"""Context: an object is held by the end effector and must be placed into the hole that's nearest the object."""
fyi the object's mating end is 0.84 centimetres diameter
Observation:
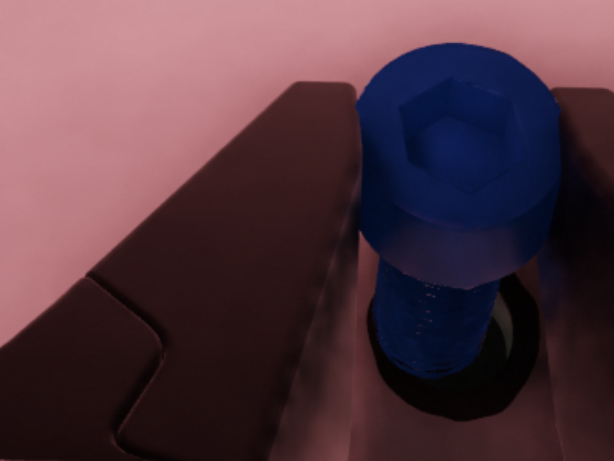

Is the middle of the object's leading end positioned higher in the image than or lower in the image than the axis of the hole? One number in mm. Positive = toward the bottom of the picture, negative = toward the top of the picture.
0.0

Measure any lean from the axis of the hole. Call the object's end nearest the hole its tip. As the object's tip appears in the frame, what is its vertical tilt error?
Tip tilted down

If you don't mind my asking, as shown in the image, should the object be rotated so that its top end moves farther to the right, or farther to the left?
Its top end should move 4° farther to the left.

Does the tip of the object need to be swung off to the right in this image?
Yes.

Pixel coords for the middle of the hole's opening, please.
(453, 329)

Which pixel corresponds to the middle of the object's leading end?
(428, 324)

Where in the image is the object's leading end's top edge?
(425, 270)

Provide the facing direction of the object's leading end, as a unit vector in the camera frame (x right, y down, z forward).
[0.00, 0.61, 0.79]

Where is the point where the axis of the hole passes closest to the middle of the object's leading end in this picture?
(453, 324)

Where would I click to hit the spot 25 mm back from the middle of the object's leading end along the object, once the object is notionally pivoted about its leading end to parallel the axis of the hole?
(433, 248)

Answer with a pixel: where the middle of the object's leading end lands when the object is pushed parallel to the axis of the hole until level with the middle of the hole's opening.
(428, 329)

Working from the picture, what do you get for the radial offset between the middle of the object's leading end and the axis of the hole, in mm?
1.8 mm
